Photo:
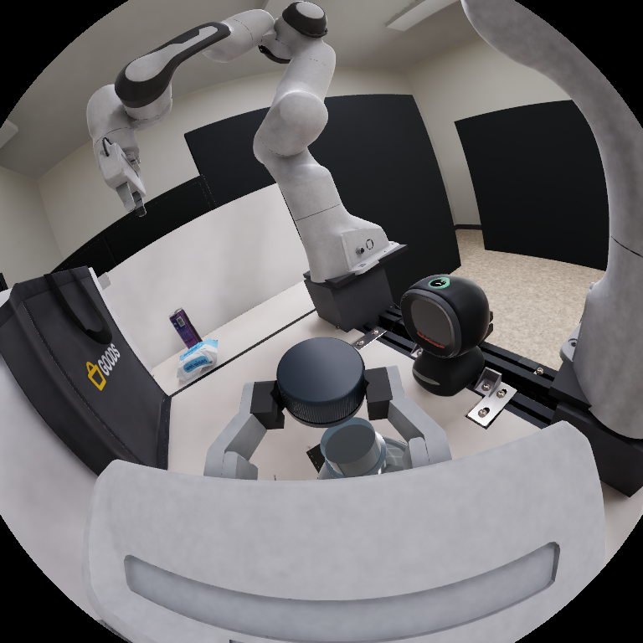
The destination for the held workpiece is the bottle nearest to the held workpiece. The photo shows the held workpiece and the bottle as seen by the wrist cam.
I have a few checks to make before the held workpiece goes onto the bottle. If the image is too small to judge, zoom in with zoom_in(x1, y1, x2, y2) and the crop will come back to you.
zoom_in(250, 320, 440, 510)
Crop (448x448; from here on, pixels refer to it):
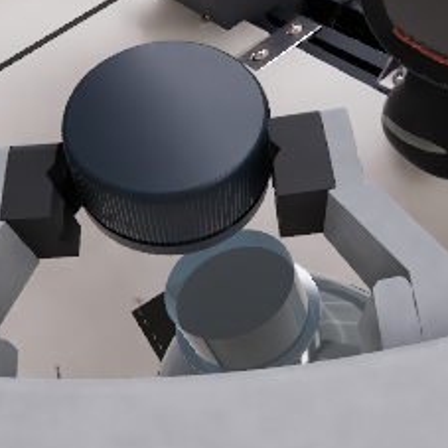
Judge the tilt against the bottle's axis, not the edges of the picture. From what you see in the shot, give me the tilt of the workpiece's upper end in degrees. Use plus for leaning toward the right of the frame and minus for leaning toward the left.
11°
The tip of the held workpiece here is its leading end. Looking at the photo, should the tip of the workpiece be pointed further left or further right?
It should be pointed further right.
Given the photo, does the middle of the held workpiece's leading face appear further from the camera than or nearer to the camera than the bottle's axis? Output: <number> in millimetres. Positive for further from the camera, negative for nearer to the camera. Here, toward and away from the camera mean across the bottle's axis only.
1.6
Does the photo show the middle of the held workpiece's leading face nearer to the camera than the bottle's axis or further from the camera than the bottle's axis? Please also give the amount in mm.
1.6 mm further
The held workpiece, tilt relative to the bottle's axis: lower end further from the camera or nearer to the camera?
further
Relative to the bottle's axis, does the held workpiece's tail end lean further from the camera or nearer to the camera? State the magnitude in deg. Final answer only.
15° nearer
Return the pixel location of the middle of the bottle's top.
(227, 281)
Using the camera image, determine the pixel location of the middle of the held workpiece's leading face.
(172, 170)
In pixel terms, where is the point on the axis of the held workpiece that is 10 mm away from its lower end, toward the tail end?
(168, 140)
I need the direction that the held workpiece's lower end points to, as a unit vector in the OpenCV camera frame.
[0.09, 0.78, 0.62]
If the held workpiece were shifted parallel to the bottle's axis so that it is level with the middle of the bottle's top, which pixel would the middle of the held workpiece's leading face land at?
(228, 275)
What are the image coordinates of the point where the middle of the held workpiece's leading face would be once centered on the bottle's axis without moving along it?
(171, 176)
